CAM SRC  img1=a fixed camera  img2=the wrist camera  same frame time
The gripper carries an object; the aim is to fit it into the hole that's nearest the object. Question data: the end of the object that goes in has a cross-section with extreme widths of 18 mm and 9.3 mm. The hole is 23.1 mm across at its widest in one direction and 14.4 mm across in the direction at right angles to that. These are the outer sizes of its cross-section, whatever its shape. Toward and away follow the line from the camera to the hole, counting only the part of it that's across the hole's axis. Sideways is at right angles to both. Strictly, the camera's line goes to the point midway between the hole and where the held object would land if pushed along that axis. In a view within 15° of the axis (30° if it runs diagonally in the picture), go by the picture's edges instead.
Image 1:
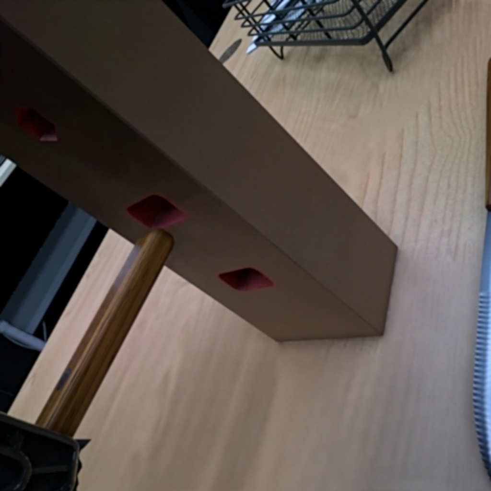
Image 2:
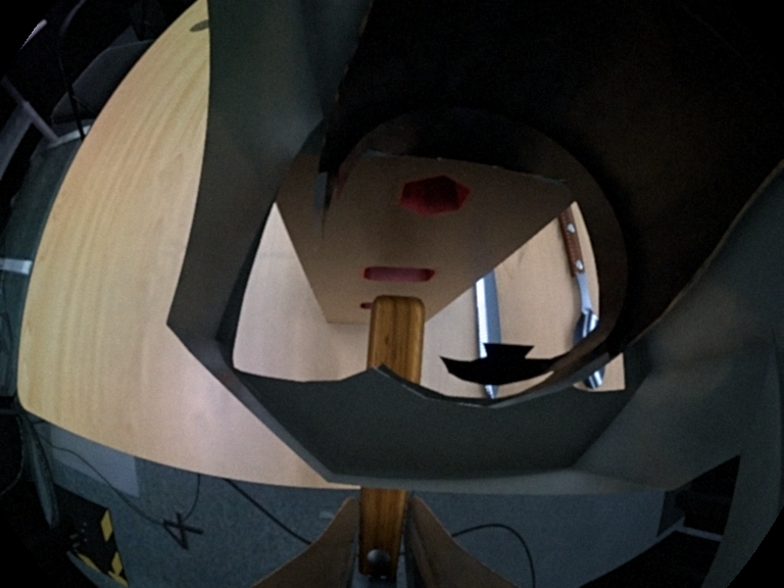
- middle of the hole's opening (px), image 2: (398, 274)
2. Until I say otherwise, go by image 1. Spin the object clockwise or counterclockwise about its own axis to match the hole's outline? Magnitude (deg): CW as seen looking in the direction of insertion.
clockwise, 7°
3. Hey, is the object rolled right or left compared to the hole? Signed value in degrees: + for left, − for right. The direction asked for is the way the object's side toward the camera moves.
7
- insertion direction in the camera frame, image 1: [0.30, -0.82, 0.49]
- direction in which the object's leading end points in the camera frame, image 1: [0.36, -0.82, 0.45]
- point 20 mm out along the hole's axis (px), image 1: (131, 260)
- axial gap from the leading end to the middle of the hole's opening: 6.1 mm
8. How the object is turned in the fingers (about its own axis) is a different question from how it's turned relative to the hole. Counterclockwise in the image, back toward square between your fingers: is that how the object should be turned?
No
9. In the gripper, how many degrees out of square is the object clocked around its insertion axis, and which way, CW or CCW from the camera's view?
2° CCW
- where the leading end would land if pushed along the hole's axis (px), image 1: (166, 220)
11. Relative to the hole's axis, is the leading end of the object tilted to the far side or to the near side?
near side
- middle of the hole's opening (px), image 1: (155, 213)
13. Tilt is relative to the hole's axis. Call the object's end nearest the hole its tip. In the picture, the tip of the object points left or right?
right
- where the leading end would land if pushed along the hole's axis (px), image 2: (398, 279)
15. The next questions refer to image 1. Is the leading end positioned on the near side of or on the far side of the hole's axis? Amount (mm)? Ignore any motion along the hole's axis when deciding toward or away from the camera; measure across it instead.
far side, 1.1 mm
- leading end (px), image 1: (160, 234)
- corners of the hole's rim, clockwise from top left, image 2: (364, 265), (438, 269), (427, 282), (363, 280)
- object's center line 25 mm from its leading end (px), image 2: (393, 370)
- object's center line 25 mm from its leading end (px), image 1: (126, 296)
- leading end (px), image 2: (399, 296)
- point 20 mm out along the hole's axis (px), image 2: (399, 335)
